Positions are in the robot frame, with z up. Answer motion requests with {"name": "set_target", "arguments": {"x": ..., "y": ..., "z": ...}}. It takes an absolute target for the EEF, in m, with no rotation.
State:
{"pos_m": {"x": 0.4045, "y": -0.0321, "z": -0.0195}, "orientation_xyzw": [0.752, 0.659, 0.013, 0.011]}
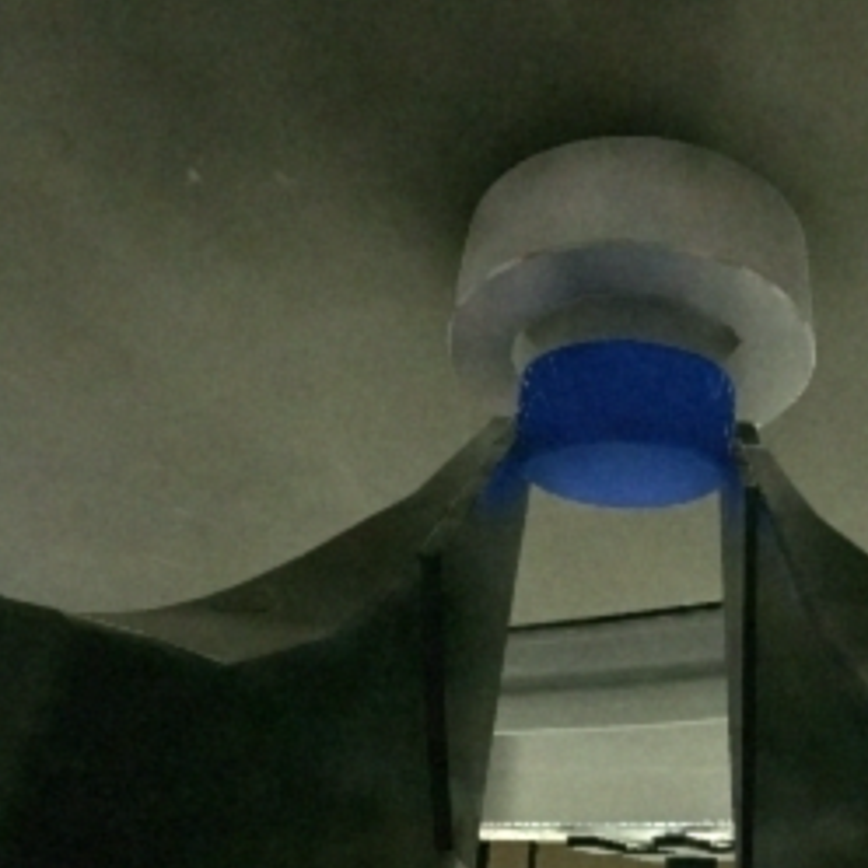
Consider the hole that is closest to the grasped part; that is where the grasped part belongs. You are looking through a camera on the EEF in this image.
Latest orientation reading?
[0.752, 0.659, 0.013, 0.011]
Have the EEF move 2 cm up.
{"name": "set_target", "arguments": {"x": 0.4045, "y": -0.0321, "z": 0.0005}}
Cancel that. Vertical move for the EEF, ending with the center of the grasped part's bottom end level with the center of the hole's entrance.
{"name": "set_target", "arguments": {"x": 0.4045, "y": -0.0321, "z": -0.0241}}
